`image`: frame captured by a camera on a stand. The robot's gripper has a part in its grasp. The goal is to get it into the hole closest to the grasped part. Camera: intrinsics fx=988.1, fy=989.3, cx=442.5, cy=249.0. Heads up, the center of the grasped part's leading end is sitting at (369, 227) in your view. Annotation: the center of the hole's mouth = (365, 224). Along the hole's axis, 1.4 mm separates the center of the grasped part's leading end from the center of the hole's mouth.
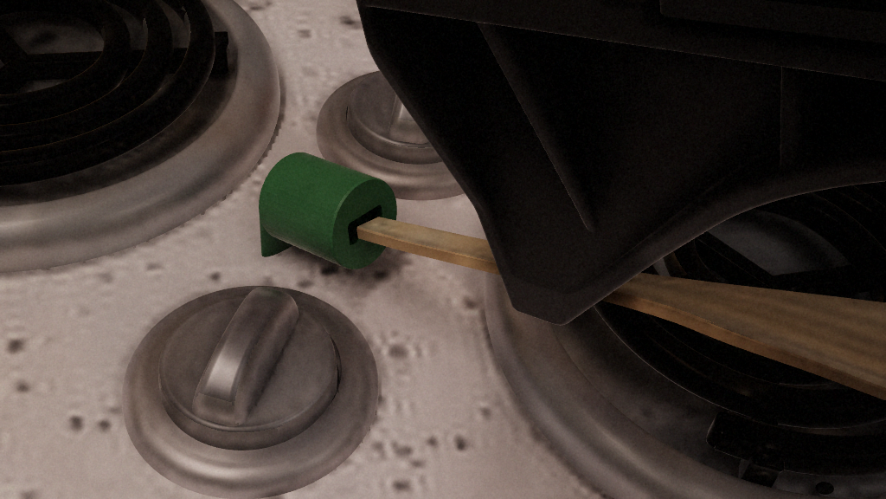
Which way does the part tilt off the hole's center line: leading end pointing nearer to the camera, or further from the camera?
Further

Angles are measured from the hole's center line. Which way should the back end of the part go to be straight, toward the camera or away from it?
Away from the camera, by 6°.

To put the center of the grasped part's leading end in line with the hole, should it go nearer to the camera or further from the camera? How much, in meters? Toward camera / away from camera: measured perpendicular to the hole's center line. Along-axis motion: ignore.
Further, 0.0003 m
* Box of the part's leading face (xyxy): [356, 216, 381, 238]
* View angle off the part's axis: 46°
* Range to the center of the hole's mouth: 22.6 cm
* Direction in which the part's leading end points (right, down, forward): [-0.75, -0.18, 0.64]
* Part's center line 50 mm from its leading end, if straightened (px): (553, 299)
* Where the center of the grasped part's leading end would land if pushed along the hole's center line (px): (364, 225)
